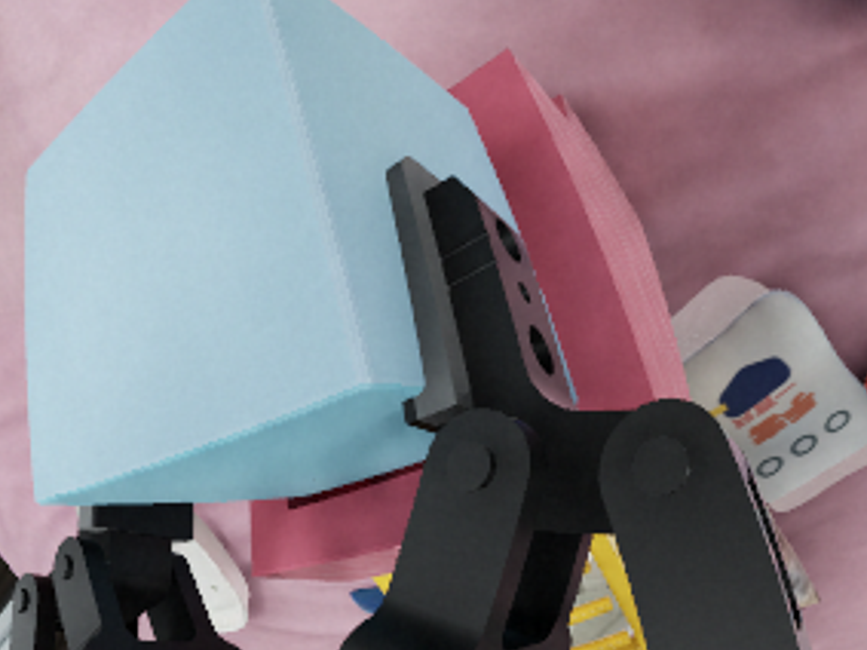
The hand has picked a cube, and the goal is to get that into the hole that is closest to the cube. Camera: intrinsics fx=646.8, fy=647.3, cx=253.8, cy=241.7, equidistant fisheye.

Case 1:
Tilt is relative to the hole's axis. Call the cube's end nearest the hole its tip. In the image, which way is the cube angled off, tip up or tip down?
Tip up
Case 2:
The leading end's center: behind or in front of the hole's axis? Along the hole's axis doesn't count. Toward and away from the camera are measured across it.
In front
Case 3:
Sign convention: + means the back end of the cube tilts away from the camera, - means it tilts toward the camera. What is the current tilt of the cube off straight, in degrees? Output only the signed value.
-8
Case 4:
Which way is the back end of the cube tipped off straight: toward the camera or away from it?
The back end is tipped toward the camera.
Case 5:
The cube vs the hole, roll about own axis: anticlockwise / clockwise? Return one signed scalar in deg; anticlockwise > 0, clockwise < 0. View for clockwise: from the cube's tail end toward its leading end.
-1
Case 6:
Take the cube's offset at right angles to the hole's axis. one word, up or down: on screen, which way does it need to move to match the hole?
down
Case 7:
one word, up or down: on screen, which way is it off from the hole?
up
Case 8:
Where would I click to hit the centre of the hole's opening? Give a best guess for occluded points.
(387, 326)
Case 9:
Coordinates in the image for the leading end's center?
(388, 310)
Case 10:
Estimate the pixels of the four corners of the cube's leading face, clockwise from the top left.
(254, 244), (468, 107), (580, 403), (302, 497)
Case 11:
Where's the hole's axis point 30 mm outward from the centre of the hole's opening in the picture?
(301, 283)
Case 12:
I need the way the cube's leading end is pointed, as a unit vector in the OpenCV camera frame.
[0.70, 0.23, 0.67]
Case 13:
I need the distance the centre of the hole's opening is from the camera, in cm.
15.6 cm
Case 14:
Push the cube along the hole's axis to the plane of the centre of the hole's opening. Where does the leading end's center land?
(406, 319)
